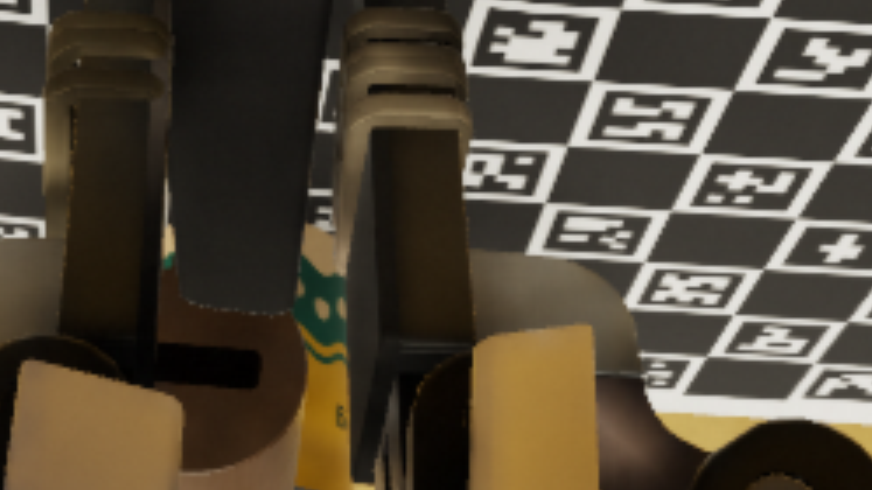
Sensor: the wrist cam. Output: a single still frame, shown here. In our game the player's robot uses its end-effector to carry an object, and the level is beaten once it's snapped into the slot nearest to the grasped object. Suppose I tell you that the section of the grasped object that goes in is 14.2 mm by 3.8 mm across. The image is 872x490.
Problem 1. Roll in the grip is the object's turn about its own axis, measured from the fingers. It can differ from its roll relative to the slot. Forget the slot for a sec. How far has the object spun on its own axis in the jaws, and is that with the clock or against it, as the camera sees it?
7 degrees with the clock
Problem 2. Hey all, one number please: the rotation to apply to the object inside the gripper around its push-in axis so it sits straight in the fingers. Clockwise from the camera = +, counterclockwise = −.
-7°
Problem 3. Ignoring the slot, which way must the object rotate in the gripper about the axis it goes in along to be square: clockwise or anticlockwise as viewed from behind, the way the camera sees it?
anticlockwise
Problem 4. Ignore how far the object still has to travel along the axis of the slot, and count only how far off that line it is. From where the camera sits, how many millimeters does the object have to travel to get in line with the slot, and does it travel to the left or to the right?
5 mm, to the left
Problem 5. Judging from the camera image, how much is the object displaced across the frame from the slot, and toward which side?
5 mm toward the right
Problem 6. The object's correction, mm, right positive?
-5 mm
